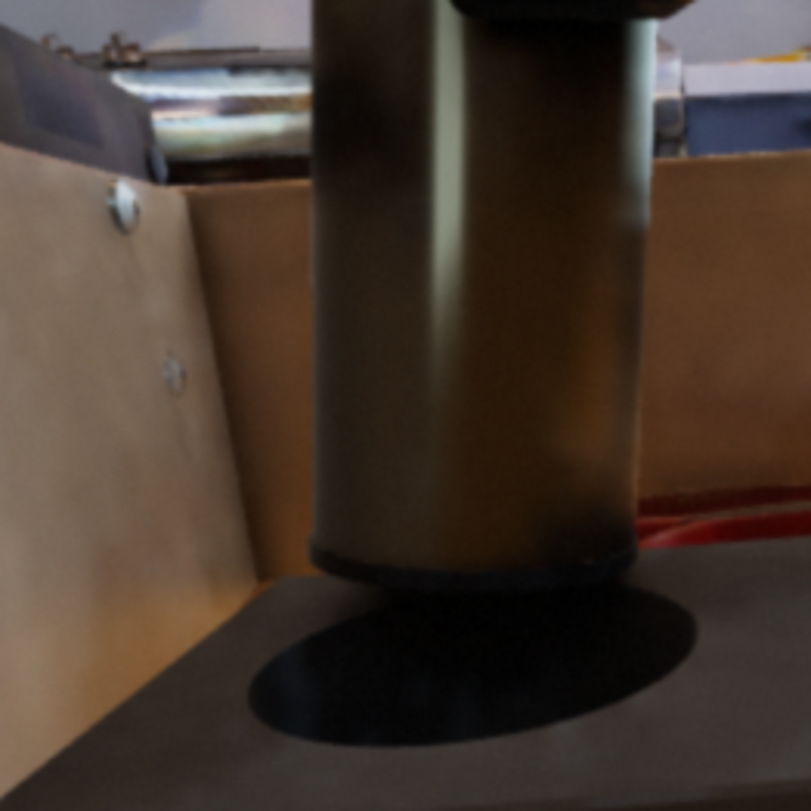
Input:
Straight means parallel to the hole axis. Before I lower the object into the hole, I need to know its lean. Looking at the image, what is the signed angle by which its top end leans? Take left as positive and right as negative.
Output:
-8°
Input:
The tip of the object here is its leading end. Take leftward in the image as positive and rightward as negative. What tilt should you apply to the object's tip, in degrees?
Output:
-8°
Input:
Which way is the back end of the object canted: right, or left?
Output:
It's canted right.
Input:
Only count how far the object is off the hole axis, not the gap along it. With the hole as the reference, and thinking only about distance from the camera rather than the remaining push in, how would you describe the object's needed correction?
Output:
Closer to the camera
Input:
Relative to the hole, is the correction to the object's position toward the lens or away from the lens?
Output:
Toward the lens
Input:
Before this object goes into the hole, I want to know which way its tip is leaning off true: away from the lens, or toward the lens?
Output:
Toward the lens
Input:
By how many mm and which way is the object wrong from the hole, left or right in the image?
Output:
0.8 mm right
